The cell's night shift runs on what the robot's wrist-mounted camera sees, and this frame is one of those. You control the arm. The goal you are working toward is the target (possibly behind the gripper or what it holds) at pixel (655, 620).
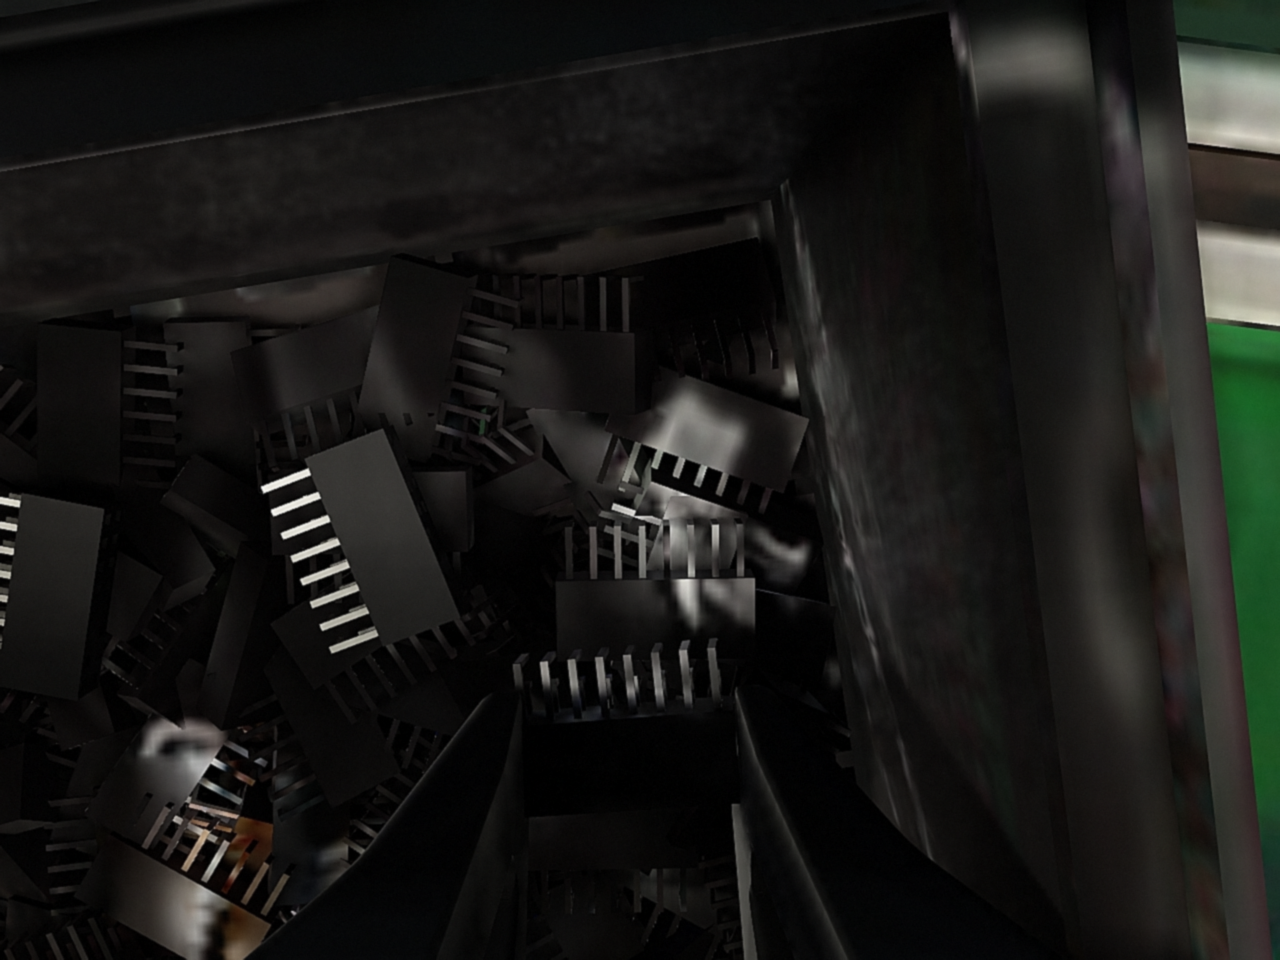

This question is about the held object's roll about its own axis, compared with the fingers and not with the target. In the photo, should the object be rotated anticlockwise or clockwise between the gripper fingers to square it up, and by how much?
It should be rotated 5° clockwise between the fingers.
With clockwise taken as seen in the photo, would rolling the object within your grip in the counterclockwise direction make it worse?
Yes
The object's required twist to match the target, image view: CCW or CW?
CW
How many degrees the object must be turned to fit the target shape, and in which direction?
5° clockwise
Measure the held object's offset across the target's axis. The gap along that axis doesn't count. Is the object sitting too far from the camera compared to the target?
Yes
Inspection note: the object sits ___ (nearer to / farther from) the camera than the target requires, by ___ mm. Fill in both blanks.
Farther from, 6.3 mm
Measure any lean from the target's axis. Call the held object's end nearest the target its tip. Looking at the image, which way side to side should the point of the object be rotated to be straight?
Left
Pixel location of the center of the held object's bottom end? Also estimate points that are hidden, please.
[626, 719]
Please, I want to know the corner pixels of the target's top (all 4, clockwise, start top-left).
[554, 580], [755, 577], [756, 659], [556, 662]
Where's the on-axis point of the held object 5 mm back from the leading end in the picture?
[619, 735]
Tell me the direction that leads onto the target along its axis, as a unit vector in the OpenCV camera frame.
[0.00, -0.13, 0.99]
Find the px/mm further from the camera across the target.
9.4
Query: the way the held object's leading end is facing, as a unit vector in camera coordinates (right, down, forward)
[0.11, -0.09, 0.99]
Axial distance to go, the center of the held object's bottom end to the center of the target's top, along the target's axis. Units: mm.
Can't tell exactly from nearly end-on: about 9 to 22 mm. A side view would help.
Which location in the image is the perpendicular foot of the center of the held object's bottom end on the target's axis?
[657, 654]
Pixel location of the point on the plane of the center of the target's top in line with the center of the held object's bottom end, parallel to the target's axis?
[628, 678]
